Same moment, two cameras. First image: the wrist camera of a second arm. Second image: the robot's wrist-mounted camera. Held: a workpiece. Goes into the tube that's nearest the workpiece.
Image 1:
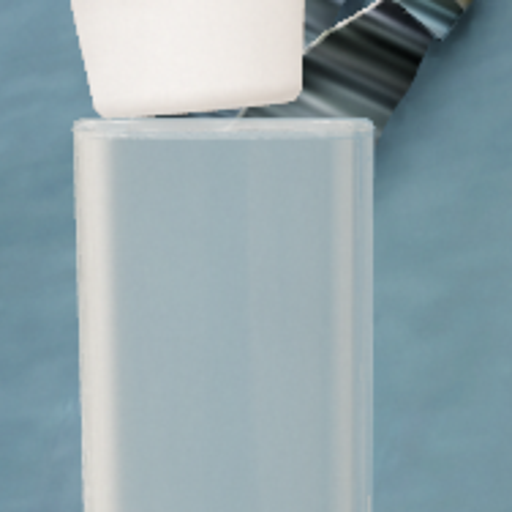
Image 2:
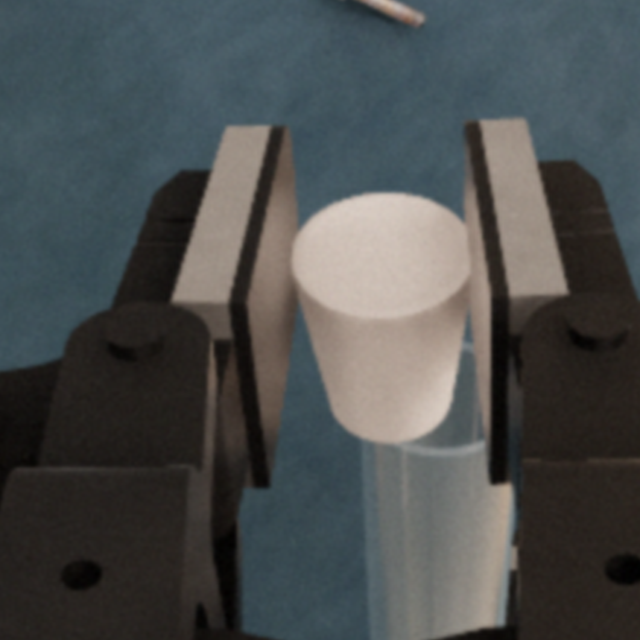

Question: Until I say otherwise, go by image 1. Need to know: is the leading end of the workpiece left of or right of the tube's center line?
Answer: left
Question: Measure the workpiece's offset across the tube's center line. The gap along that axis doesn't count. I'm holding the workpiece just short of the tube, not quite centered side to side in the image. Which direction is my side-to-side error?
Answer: Leftward.
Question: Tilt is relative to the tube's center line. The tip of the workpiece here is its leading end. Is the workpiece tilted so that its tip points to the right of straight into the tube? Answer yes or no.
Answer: yes
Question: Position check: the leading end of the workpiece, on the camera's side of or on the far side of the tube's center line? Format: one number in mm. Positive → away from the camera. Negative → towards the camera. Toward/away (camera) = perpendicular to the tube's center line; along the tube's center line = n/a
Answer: 6
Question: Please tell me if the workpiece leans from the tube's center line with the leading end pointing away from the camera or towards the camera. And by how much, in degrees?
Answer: towards, 1 deg
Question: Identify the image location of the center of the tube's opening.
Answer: (223, 119)
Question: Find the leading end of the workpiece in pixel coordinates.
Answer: (199, 109)
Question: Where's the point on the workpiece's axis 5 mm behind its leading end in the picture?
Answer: (192, 38)
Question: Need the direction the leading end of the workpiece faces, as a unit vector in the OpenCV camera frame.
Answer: [0.09, 0.98, 0.19]
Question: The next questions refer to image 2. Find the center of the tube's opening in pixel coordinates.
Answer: (441, 392)
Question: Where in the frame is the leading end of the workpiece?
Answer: (390, 399)
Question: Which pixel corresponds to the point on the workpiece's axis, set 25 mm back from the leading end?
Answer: (383, 257)
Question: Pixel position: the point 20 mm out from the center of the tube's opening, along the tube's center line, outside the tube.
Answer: (443, 272)
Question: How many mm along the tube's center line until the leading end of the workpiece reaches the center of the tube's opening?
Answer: 1 mm
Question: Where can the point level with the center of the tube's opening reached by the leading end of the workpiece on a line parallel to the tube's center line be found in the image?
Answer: (390, 403)
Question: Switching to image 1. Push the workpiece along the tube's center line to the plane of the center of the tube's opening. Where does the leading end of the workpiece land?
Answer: (199, 119)
